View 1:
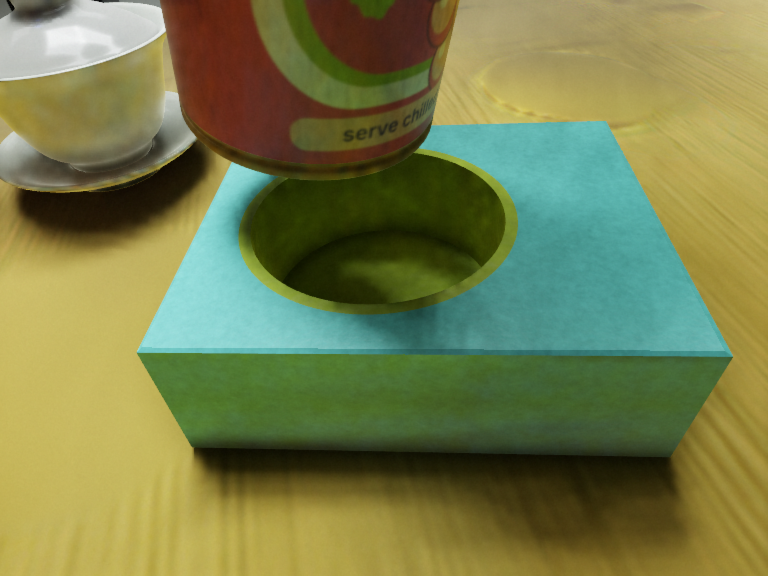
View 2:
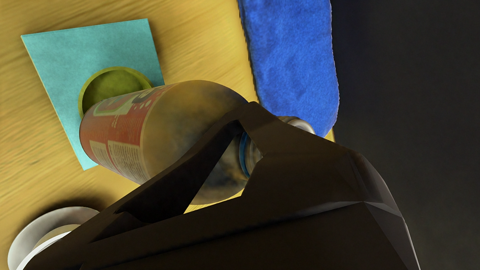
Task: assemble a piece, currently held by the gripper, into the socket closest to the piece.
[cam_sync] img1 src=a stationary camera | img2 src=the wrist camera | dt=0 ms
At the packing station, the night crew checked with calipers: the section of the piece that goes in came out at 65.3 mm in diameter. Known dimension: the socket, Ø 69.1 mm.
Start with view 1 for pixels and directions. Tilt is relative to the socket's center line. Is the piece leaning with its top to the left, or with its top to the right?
Top to the right
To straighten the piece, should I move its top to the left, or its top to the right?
Top to the left
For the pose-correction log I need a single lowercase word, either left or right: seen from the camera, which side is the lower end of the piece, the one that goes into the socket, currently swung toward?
left
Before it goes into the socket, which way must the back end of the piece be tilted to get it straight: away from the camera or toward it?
The back end must be tilted 8° away from the camera.
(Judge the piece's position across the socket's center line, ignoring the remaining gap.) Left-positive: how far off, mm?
14.3 mm
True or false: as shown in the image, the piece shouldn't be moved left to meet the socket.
True
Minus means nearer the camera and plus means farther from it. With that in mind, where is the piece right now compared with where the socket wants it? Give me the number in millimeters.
+17.9 mm
